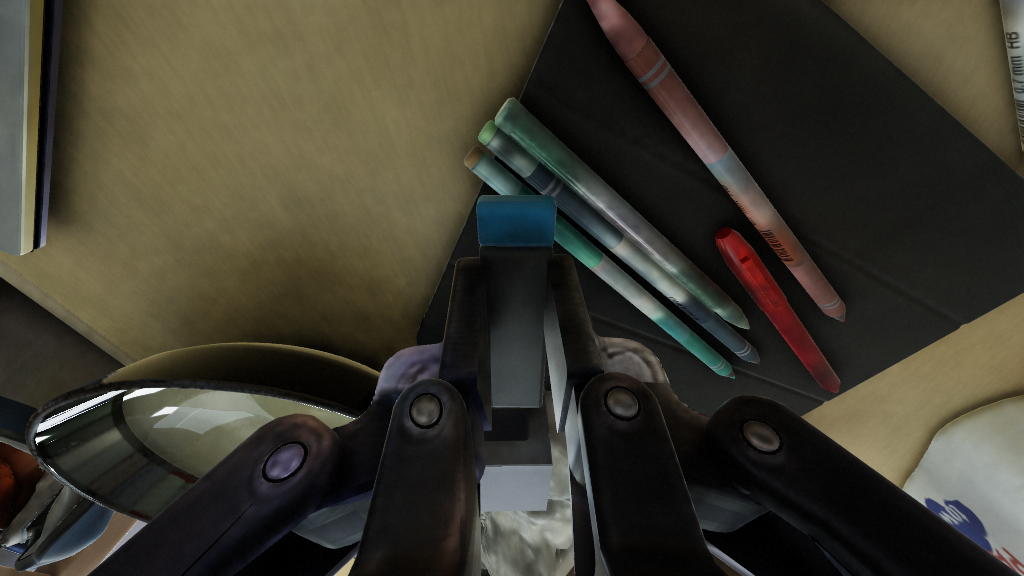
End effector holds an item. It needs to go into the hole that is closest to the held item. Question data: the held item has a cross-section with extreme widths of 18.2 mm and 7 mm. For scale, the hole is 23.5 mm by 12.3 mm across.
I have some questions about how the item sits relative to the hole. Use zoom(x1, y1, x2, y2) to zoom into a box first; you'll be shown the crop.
zoom(350, 240, 640, 530)
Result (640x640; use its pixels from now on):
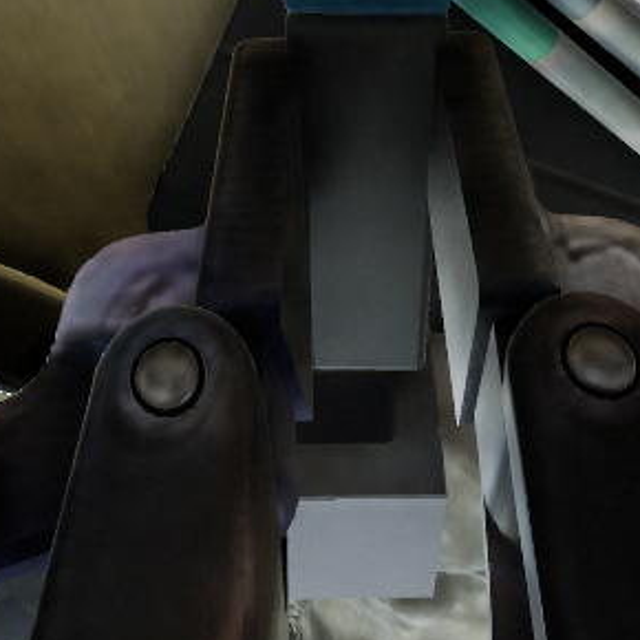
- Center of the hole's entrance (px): [325, 407]
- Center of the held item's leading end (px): [365, 355]
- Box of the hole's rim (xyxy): [250, 372, 399, 444]
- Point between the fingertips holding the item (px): [365, 92]
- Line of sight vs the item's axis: 38 degrees
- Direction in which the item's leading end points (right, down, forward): [0.00, 0.83, 0.56]
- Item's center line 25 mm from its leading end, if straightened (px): [365, 248]
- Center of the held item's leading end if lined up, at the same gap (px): [323, 365]
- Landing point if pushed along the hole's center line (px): [365, 396]
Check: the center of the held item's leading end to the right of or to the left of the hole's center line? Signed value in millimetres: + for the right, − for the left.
+7
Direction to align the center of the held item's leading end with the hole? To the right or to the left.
Left
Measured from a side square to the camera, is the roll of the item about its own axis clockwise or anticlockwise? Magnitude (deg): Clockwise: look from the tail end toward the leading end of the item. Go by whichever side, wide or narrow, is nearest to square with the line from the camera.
0 degrees
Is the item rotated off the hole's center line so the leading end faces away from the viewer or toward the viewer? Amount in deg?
4 degrees toward
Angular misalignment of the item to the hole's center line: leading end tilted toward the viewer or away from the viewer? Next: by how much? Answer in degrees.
4 degrees toward
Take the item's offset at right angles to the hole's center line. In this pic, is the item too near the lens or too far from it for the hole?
Too far
